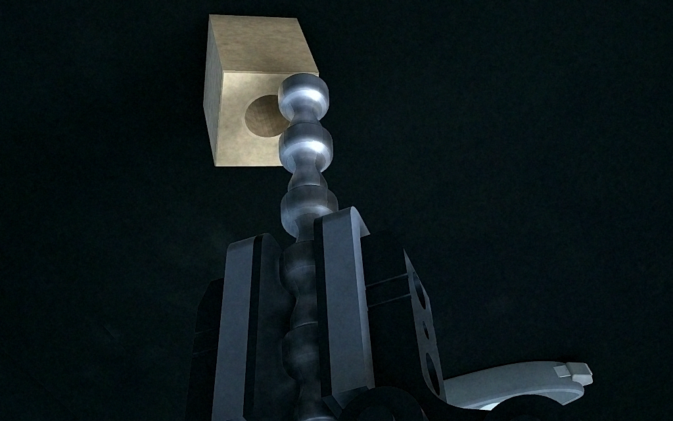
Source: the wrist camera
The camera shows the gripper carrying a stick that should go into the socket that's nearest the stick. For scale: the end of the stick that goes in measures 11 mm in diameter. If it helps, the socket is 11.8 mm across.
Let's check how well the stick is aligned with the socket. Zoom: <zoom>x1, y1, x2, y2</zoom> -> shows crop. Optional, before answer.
<zoom>120, 0, 440, 320</zoom>
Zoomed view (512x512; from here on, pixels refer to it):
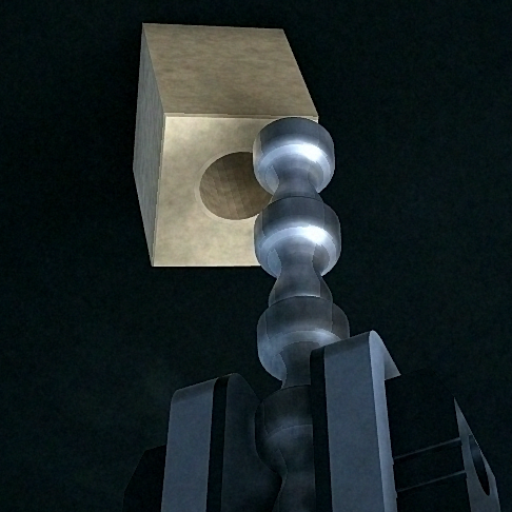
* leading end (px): (293, 147)
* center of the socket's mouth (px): (239, 186)
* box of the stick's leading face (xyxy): [252, 115, 333, 178]
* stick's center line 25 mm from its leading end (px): (299, 278)
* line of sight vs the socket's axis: 35°
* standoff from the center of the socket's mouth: 9.9 mm
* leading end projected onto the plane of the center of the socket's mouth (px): (279, 110)
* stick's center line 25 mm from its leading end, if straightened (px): (333, 257)

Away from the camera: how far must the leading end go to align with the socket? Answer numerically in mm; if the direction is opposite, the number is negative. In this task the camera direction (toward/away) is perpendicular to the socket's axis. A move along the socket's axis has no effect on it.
10.2

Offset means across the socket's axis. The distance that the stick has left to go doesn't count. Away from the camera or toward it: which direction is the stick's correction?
Away from the camera.

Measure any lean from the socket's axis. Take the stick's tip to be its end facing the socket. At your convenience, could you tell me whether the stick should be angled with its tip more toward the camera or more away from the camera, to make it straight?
Away

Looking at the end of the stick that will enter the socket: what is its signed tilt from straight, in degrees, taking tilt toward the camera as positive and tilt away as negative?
4°

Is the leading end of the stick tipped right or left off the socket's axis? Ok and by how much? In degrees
11° right

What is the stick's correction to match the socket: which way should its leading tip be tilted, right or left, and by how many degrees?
Left, 11 degrees
